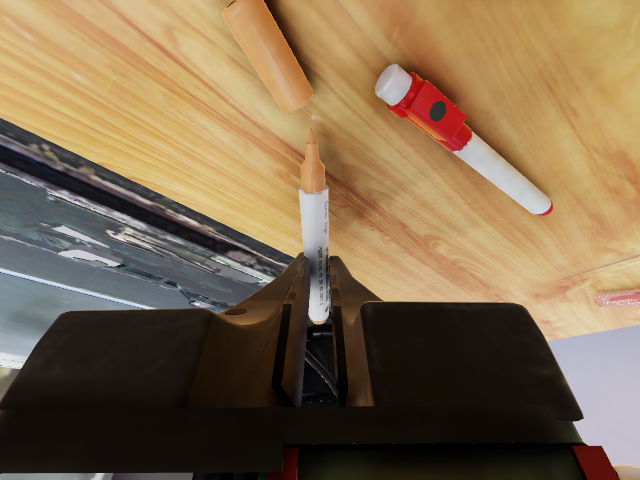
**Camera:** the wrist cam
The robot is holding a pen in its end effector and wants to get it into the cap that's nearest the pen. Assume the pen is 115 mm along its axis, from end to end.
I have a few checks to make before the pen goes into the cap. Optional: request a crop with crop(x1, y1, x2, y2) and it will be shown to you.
crop(260, 80, 390, 210)
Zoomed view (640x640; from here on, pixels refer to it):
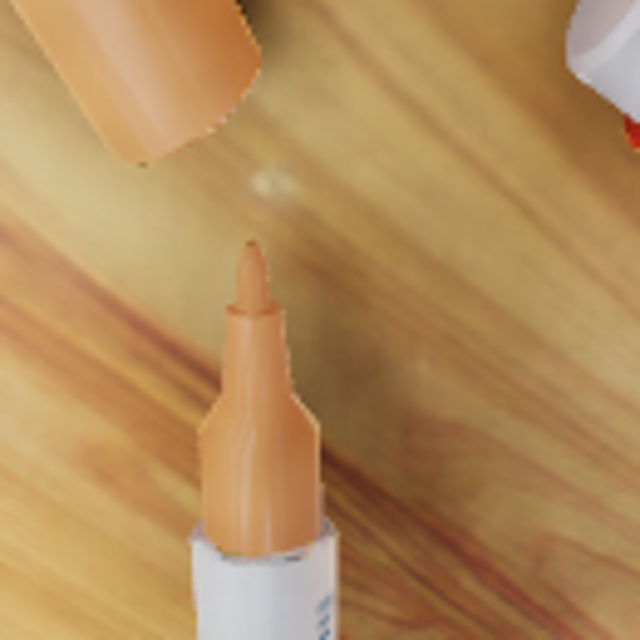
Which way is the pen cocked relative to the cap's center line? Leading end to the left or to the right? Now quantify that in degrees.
Right, 30 deg
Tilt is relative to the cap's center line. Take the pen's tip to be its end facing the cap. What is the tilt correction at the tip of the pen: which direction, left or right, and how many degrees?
Left, 30°
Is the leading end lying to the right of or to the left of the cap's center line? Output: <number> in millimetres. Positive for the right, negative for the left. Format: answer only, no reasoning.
-1
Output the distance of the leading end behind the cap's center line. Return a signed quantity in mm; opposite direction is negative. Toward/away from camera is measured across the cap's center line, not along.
0
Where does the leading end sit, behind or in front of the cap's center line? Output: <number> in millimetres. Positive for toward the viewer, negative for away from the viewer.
0
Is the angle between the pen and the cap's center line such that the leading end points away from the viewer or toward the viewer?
Away
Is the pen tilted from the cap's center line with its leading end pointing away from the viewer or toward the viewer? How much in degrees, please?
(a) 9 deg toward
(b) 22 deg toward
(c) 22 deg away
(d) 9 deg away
d
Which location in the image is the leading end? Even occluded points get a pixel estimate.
(251, 242)
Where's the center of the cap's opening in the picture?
(187, 107)
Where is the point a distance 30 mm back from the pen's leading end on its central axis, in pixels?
(265, 588)
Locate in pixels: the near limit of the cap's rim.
(203, 134)
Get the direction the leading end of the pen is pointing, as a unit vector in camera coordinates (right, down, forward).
[-0.02, -0.79, -0.61]
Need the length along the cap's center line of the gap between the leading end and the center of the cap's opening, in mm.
11 mm
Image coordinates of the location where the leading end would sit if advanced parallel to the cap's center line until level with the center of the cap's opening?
(175, 118)
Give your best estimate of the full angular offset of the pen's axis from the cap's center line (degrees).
31 deg
